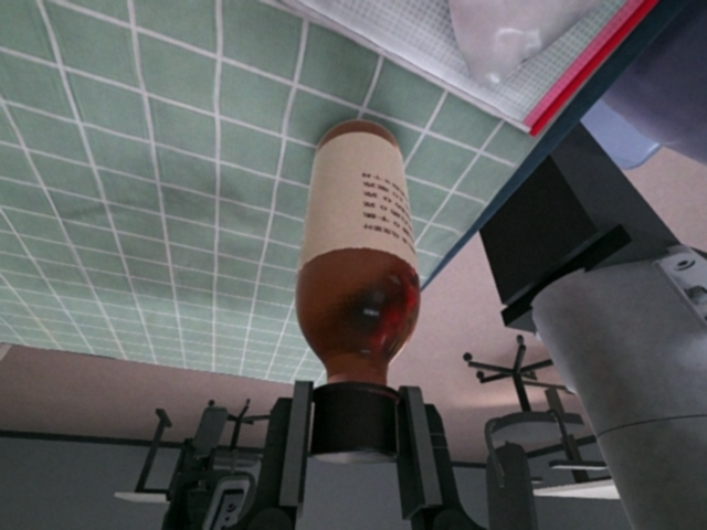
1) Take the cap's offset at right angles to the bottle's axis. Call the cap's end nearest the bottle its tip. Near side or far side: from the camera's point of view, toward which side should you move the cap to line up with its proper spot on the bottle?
Far side
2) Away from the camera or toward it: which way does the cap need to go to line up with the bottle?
away
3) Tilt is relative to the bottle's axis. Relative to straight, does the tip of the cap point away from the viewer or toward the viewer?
toward
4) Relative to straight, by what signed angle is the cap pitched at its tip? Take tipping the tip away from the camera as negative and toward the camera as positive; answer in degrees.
+2°
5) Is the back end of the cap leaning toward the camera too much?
No
